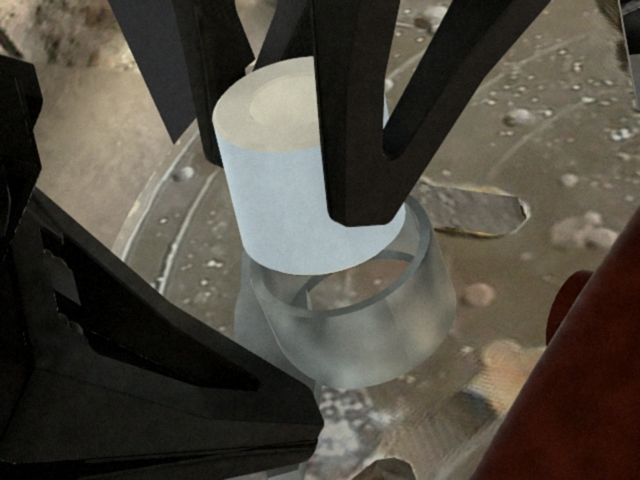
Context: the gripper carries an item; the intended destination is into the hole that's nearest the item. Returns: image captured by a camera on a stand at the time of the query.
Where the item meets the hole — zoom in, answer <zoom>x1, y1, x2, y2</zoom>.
<zoom>190, 20, 540, 370</zoom>
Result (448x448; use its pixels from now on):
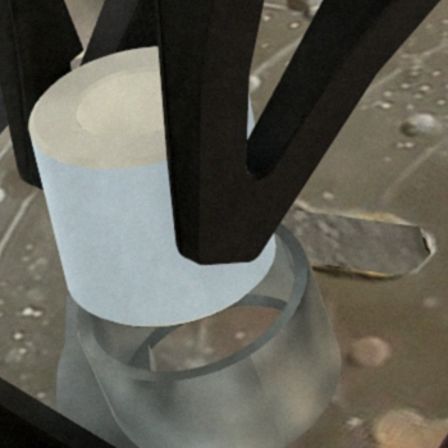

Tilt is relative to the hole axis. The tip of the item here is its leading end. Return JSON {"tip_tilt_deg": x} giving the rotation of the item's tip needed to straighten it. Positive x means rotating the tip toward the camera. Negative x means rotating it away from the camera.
{"tip_tilt_deg": -6.2}

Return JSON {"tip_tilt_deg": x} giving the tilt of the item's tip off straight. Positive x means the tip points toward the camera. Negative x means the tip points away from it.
{"tip_tilt_deg": 6.2}

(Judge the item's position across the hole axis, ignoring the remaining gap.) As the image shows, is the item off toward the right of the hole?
No

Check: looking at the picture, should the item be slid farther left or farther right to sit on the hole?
Farther right

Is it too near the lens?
No

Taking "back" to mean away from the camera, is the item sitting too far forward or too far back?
too far back

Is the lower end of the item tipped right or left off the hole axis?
Left

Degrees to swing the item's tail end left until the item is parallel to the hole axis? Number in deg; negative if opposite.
8.2

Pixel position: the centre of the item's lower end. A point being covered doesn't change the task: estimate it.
(172, 267)

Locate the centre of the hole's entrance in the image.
(191, 291)

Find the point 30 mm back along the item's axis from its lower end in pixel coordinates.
(139, 112)

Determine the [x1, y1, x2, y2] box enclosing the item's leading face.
[68, 207, 275, 332]

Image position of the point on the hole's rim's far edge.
(165, 227)

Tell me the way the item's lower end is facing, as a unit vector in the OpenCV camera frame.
[0.17, 0.80, 0.57]

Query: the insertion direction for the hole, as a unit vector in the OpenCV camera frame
[0.28, 0.69, 0.66]

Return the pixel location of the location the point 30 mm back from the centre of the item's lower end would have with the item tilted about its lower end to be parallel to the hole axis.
(117, 132)

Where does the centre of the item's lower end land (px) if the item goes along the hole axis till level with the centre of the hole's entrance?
(180, 288)
